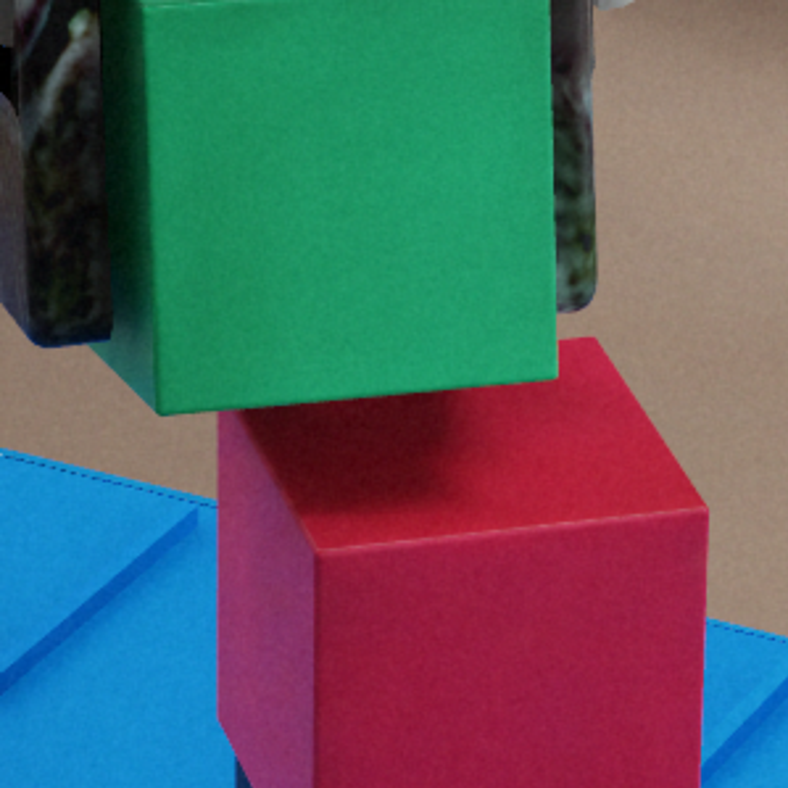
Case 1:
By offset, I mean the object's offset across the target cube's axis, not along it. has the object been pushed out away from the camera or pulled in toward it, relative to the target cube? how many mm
pulled in toward the camera, 1.2 mm

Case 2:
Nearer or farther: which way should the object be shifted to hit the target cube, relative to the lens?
Farther

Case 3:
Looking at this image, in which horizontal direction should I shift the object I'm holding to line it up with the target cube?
To the right.

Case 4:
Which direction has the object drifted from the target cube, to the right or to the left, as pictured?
It has drifted to the left.

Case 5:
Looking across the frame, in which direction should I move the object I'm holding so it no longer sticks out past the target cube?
To the right.

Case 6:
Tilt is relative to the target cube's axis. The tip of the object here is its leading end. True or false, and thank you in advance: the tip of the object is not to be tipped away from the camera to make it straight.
False

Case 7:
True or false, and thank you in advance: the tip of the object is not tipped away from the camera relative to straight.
True

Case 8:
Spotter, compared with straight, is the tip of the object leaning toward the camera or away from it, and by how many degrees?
Toward the camera, 12°

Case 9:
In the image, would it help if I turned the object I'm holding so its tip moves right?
No

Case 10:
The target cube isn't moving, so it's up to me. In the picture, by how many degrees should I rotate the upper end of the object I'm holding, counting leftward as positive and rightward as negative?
-2°

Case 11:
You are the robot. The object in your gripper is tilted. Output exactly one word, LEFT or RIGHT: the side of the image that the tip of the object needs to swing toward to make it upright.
LEFT
